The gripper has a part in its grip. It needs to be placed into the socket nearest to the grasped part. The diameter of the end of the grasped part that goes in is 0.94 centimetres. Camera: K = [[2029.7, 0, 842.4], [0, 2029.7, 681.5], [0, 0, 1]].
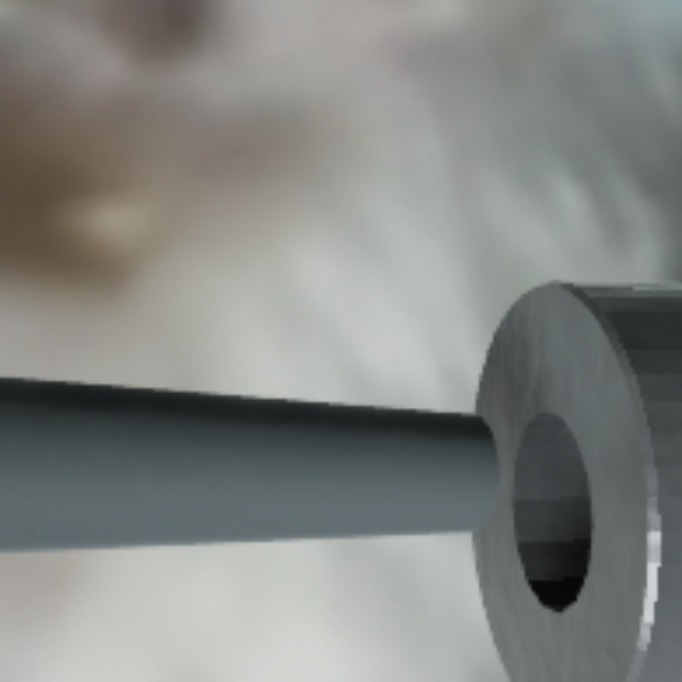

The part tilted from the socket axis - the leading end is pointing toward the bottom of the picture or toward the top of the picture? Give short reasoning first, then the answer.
Leading end at (472, 473)
20 mm back along its center line: (156, 467)
If it were straight, that would be at (150, 484)
The difference has a component of 16.2 px toward the top of the picture
At about 17.22 px/mm, that's 16.2 / 17.22 = 0.9 mm
Its back end leans asin(0.9 / 20) = 3° that way, so its leading end points toward the bottom of the picture
Final answer: down

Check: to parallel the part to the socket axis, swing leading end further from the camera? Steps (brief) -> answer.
If it were straight, the part would be seen about 69° from end-on
It's seen about 65° from end-on
Its back end leans 69 - 65 = 4° nearer to the camera, so its leading end points further from the camera
Final answer: no

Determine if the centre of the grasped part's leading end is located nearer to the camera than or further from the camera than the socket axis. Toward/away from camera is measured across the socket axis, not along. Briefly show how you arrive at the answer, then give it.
Leading end at (472, 473), socket at (550, 512)
Gap along the axis ≈ 6.6 mm
Pushed straight in, it lands at (568, 469)
Its miss has a component of 19.5 px nearer to the camera
Scale that way ≈ 6.03 px/mm
Offset = 19.5 / 6.03 = 3.2 mm
Final answer: nearer

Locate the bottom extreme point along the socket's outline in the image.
(556, 613)

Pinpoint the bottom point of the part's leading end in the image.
(473, 533)

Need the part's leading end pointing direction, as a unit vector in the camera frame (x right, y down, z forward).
[0.81, -0.04, 0.58]

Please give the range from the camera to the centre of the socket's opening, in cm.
13.8 cm

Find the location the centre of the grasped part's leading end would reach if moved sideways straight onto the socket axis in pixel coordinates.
(457, 516)
